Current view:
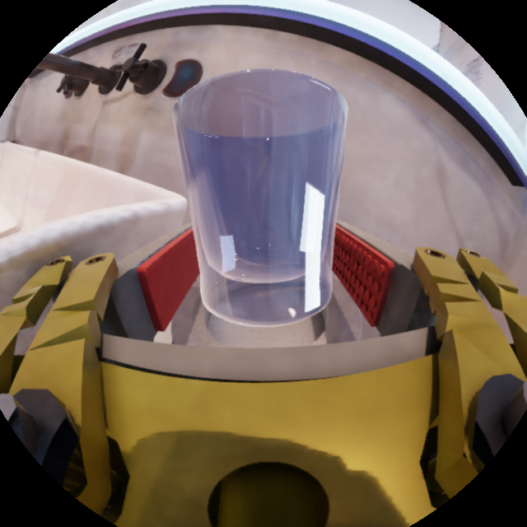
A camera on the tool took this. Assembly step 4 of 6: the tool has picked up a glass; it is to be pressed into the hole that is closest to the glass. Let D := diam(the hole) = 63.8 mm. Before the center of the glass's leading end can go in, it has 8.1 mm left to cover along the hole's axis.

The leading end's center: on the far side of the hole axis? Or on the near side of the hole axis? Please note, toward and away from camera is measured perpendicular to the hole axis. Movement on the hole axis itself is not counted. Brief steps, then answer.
Leading end at (266, 291), hole at (266, 305)
Gap along the axis ≈ 8.1 mm
Pushed straight in, it lands at (266, 304)
Its miss has a component of 1.6 px to the far side
Scale that way ≈ 1.32 px/mm
Offset = 1.6 / 1.32 = 1.2 mm
So: Far side
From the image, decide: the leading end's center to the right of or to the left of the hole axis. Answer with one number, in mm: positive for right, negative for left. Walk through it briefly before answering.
Leading end at (266, 291), hole at (266, 305)
Gap along the axis ≈ 8.1 mm
Pushed straight in, it lands at (266, 304)
Its miss has a component of 0.6 px right
Scale that way ≈ 1.96 px/mm
Offset = 0.6 / 1.96 = 0.3 mm
So: +0.3
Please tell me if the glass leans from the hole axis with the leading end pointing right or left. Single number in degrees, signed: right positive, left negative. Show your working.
Leading end at (266, 291)
50 mm back along its center line: (263, 185)
If it were straight, that would be at (263, 187)
The difference has a component of 0.4 px left
At about 2.47 px/mm, that's 0.4 / 2.47 = 0.2 mm
Its rear end leans asin(0.2 / 50) = 0° that way
So: 0
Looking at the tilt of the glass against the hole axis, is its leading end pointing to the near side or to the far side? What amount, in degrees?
Near side, 13°
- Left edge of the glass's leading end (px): (204, 292)
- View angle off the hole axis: 47°
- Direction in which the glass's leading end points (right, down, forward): [0.03, 0.95, 0.31]
